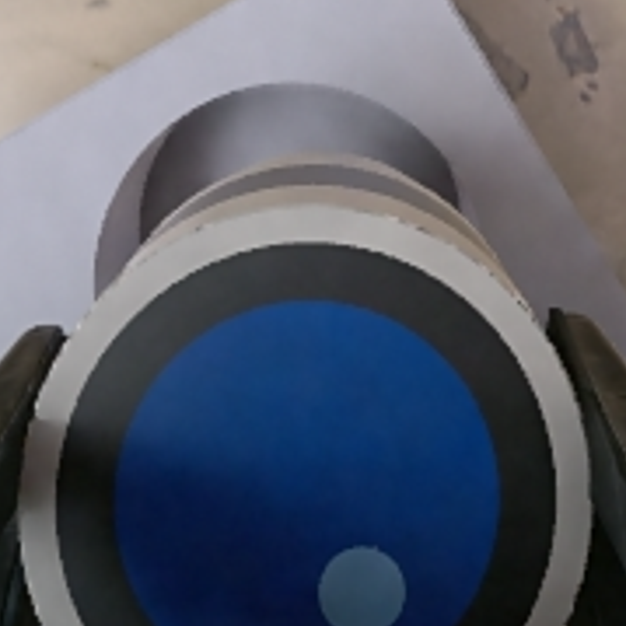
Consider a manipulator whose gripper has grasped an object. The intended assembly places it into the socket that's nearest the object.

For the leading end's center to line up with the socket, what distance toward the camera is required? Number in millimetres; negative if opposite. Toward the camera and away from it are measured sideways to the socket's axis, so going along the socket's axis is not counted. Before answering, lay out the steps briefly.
Leading end at (318,317), socket at (290,279)
Gap along the axis ≈ 2.5 mm
Pushed straight in, it lands at (319,310)
Its miss has a component of 27.3 px away from the camera
Scale that way ≈ 6.67 px/mm
Offset = 27.3 / 6.67 = 4.1 mm
Answer: +4.1

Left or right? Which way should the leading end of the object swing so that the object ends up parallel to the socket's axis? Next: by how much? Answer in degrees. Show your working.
Leading end at (318,317)
30 mm back along its center line: (312,414)
If it were straight, that would be at (310,423)
The difference has a component of 0.8 px right
At about 8.85 px/mm, that's 0.8 / 8.85 = 0.1 mm
Its tail end leans asin(0.1 / 30) = 0° that way
Answer: 0 degrees

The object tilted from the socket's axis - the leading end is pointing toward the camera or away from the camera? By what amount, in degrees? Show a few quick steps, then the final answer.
If it were straight, the object would be seen about 22° from end-on
It's seen about 20° from end-on
Its tail end leans 22 - 20 = 2° toward the camera, so its leading end points away from the camera
Answer: 2 degrees away

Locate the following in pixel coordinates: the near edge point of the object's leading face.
(339,151)

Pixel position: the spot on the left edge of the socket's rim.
(95,255)

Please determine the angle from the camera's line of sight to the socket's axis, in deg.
20
